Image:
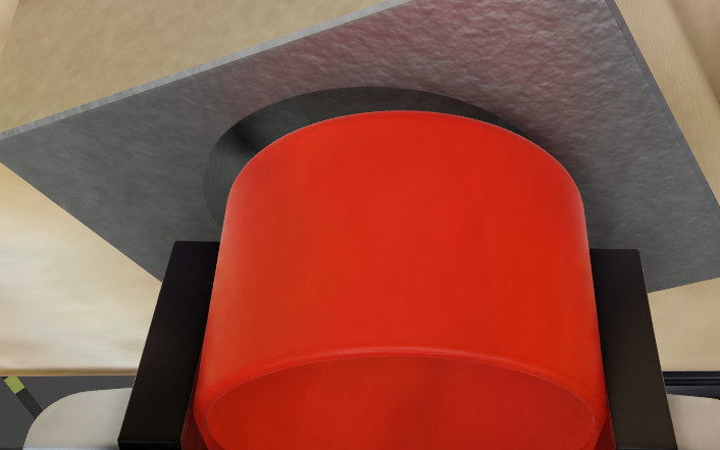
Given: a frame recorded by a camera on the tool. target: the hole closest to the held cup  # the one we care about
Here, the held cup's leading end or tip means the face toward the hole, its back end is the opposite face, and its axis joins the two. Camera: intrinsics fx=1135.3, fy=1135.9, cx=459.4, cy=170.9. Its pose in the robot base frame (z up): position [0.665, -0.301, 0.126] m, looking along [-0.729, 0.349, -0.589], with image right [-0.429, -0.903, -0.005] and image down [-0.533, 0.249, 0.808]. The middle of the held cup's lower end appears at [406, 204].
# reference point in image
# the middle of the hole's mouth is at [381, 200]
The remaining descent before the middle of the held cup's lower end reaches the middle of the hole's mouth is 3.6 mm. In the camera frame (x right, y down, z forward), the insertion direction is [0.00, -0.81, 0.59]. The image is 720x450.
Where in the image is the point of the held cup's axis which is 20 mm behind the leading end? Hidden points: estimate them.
[403, 330]
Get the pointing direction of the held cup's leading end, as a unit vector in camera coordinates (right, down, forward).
[-0.01, -0.83, 0.55]
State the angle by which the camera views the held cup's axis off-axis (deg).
58.3
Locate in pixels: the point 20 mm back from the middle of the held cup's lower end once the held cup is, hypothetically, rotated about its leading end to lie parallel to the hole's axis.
[401, 327]
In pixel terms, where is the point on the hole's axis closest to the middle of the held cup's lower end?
[380, 220]
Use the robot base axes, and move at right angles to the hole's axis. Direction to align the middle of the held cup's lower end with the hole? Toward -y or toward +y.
+y
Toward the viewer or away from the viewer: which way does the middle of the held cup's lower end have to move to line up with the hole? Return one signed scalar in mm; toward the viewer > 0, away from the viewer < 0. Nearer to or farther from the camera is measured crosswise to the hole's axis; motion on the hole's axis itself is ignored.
-4.5
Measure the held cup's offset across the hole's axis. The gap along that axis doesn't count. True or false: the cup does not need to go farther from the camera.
False
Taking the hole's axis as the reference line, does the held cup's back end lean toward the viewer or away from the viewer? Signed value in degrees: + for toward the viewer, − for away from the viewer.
-2.6
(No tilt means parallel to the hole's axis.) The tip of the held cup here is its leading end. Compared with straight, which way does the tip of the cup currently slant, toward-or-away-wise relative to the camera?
Toward the camera
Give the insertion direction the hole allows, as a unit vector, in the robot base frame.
[0.00, 0.00, -1.00]
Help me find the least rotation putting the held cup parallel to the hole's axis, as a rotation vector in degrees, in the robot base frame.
[0, 3, 0]
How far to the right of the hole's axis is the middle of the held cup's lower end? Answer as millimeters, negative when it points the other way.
3.8
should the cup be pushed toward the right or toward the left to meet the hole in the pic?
toward the left
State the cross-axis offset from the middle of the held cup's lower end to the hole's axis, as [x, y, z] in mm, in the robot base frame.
[-2.1, 5.5, 0.0]
